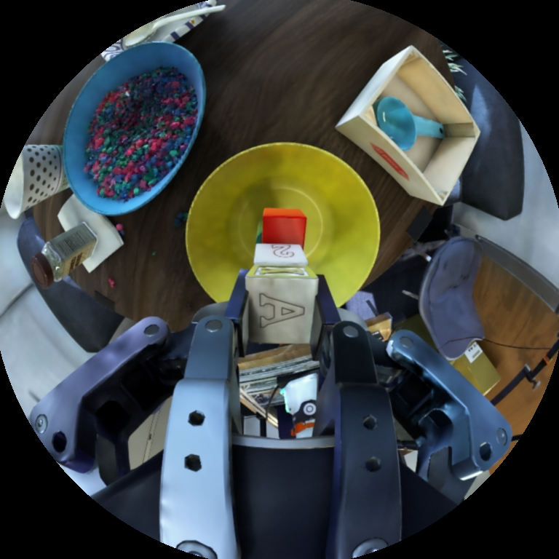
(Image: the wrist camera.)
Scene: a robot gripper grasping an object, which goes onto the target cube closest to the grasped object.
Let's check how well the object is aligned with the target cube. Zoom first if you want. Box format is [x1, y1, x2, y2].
[220, 220, 360, 360]
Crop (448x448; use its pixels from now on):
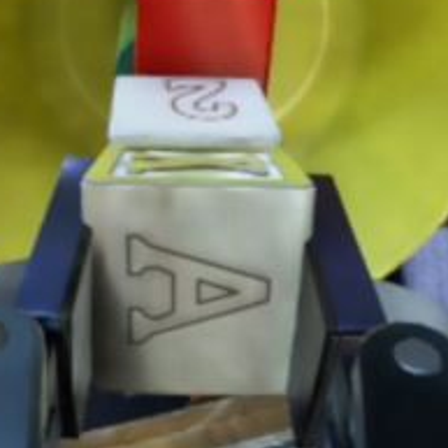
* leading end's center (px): [193, 230]
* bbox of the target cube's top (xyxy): [106, 134, 284, 273]
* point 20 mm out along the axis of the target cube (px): [199, 279]
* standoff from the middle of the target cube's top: 6.2 mm
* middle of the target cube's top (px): [191, 209]
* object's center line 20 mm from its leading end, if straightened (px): [202, 307]
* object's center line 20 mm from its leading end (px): [195, 272]

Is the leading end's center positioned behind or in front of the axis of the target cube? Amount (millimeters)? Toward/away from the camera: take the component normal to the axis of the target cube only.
0.4 mm behind

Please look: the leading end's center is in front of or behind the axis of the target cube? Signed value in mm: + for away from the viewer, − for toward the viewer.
0.4
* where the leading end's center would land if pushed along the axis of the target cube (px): [191, 211]

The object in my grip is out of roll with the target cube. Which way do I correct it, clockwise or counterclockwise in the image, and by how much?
Clockwise, by 2°.

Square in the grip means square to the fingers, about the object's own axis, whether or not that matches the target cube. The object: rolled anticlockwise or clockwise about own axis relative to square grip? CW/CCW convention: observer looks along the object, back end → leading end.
anticlockwise

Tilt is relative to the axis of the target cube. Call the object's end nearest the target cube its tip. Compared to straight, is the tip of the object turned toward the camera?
No

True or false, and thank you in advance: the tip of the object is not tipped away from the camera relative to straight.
False
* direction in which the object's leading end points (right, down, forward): [-0.01, -0.24, 0.97]
